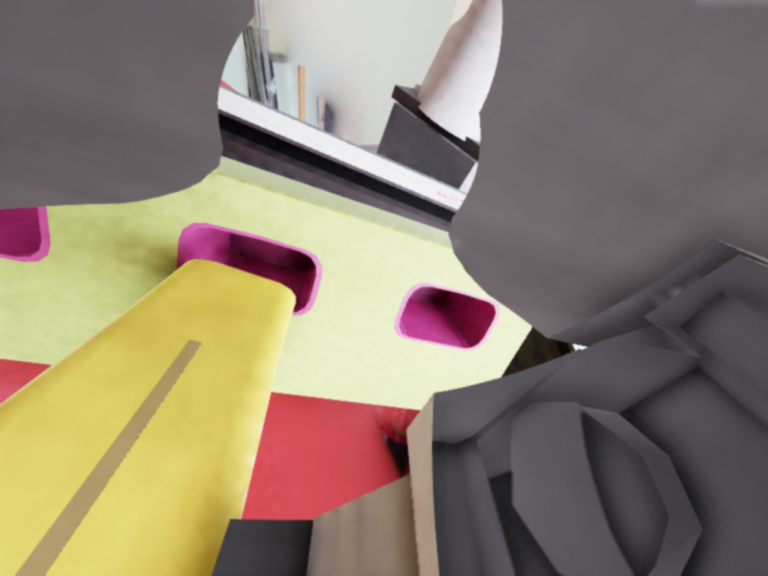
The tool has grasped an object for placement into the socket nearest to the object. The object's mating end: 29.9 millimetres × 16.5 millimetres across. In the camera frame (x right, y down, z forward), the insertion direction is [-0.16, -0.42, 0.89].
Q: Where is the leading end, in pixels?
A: (246, 287)
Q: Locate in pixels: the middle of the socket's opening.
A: (252, 273)
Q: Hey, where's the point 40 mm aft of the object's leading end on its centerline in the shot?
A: (146, 439)
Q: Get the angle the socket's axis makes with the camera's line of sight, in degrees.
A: 26.6°
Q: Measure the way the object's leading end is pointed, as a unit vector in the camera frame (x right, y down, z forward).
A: [-0.05, -0.57, 0.82]
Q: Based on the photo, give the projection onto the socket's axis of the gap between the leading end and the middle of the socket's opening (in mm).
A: 4.0 mm
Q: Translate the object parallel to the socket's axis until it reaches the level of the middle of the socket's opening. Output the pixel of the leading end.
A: (250, 281)
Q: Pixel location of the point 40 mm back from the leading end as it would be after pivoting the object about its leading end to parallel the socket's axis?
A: (159, 406)
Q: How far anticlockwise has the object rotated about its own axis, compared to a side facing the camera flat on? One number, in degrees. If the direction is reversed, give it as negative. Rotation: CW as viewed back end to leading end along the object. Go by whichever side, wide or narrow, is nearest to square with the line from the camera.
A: 13.9
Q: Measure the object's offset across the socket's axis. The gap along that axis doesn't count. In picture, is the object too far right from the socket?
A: No
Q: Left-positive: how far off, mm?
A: 1.2 mm
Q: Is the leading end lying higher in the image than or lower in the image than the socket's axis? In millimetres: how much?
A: Lower, 2.4 mm
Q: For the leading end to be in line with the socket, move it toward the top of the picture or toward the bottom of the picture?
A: Up
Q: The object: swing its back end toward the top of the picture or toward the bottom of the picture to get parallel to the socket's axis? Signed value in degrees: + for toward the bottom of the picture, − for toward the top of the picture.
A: -9.9
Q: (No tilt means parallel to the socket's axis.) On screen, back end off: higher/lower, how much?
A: Lower, 9.9°
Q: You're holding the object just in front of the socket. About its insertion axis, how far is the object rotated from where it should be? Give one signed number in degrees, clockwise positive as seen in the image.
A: +5.5°
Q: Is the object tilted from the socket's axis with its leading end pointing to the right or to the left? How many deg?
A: Right, 6.3°
